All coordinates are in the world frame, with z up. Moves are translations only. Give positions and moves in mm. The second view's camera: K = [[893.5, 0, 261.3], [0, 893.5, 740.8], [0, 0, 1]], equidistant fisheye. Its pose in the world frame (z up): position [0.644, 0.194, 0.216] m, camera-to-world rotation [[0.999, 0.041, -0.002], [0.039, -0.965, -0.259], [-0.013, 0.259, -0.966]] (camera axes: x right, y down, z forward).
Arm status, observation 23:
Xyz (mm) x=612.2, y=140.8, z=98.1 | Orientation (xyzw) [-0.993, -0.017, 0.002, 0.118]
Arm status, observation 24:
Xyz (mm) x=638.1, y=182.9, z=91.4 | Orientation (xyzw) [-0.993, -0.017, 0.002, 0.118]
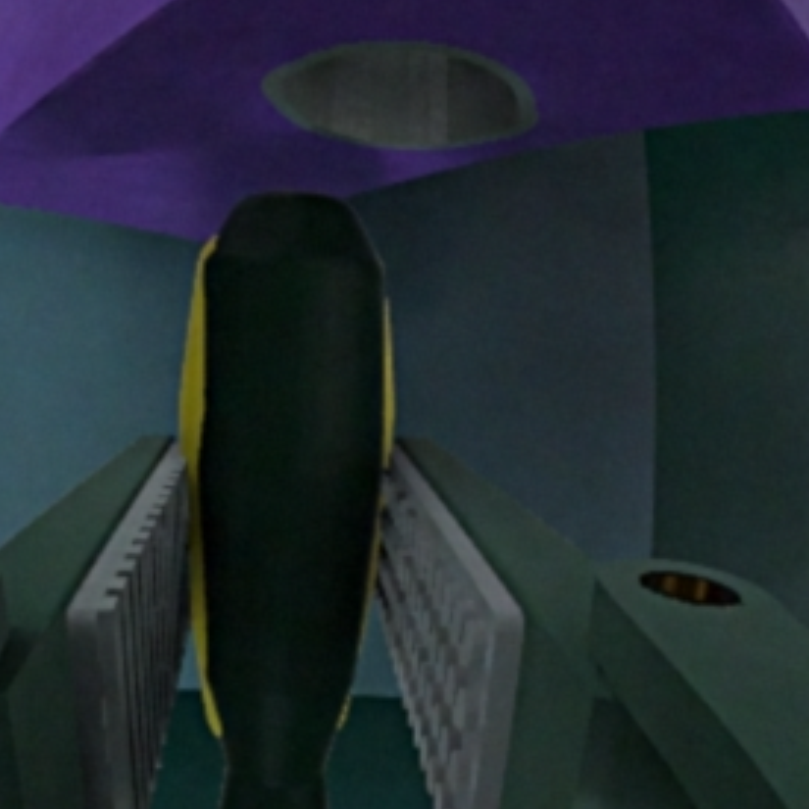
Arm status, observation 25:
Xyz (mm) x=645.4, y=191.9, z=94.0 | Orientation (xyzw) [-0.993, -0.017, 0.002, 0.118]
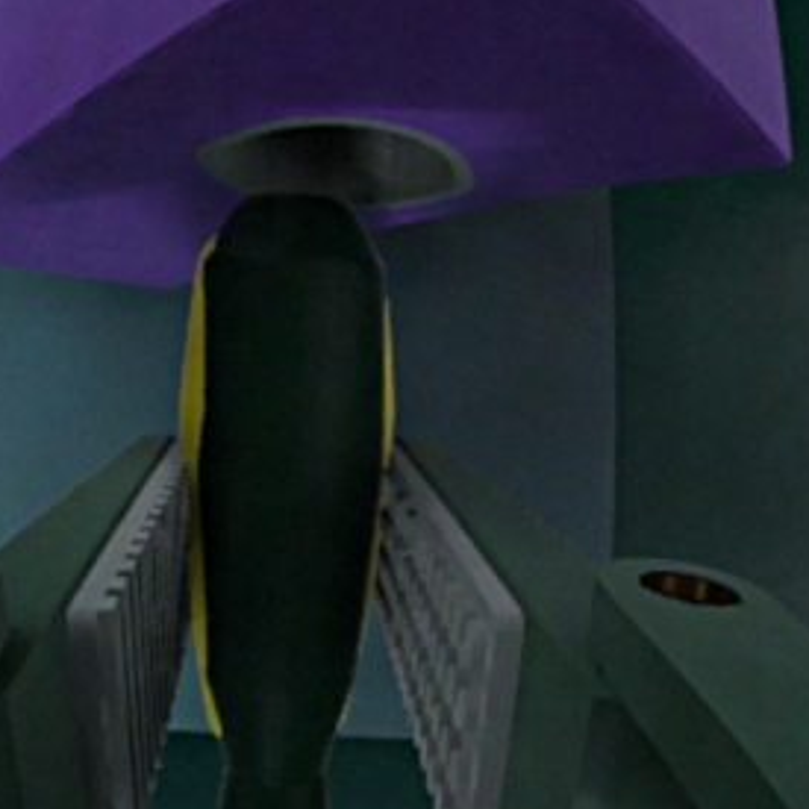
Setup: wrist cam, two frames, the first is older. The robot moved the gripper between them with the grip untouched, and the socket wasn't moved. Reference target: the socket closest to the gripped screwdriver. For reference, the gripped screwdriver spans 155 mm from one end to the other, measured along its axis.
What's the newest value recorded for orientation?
[-0.993, -0.017, 0.002, 0.118]
